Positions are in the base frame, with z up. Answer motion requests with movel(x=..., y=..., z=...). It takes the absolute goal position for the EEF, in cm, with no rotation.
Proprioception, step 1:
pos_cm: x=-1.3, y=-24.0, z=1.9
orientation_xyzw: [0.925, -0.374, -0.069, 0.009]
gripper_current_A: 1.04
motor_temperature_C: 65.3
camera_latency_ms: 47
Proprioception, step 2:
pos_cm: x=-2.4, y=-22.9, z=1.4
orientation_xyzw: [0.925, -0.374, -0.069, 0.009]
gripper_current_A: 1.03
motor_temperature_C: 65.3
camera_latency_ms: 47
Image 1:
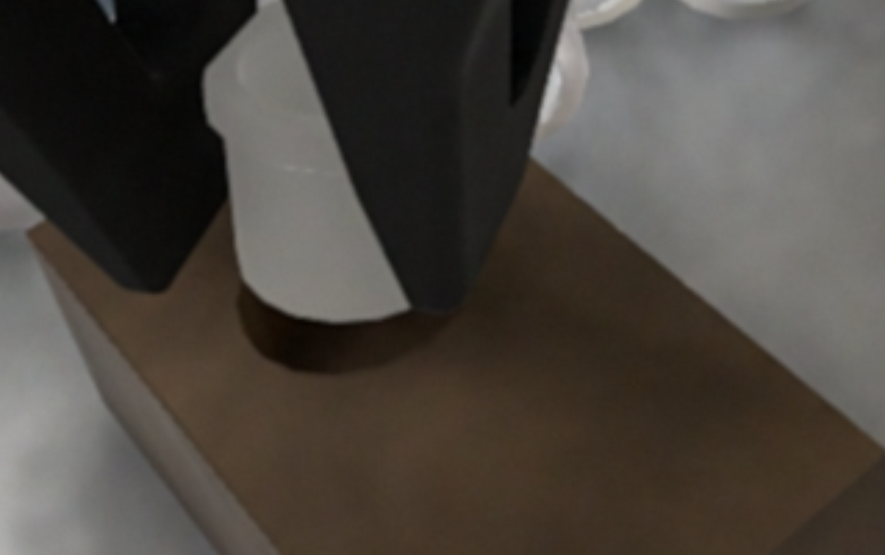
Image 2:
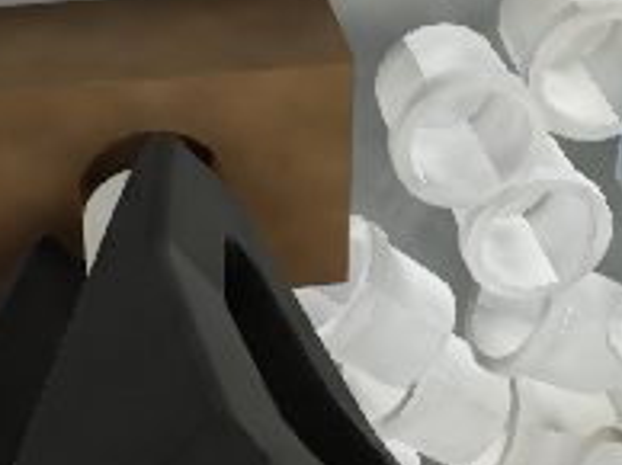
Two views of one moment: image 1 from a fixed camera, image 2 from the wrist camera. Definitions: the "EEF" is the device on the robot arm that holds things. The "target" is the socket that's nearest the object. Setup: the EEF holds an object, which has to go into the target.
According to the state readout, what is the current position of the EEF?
x=-2.4, y=-22.9, z=1.4

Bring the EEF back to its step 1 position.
movel(x=-1.3, y=-24.0, z=1.9)

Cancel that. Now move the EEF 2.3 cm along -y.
movel(x=-2.4, y=-25.2, z=1.4)
